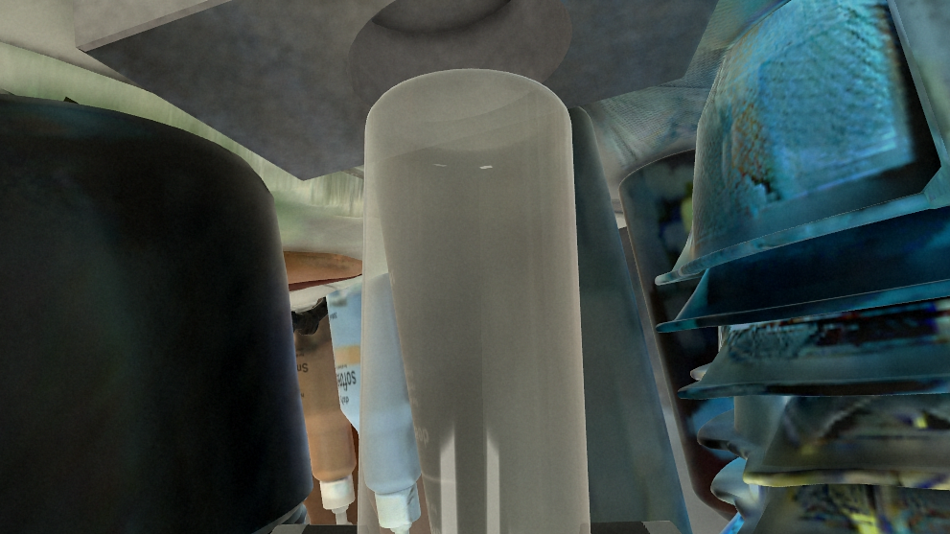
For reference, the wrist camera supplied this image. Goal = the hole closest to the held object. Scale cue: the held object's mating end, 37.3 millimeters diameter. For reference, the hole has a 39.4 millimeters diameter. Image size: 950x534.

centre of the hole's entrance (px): (460, 64)
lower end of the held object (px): (468, 117)
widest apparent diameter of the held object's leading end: 193 px
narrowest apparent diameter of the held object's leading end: 94 px
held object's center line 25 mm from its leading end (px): (470, 248)
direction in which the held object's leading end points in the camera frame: [-0.02, -0.99, 0.15]
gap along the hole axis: 7.1 mm
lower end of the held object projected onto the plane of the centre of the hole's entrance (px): (461, 82)
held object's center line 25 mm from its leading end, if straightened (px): (494, 245)

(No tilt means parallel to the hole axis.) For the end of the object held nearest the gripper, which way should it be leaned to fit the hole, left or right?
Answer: right

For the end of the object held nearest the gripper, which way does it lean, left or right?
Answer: left

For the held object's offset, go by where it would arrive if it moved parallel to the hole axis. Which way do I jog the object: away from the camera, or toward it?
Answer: toward
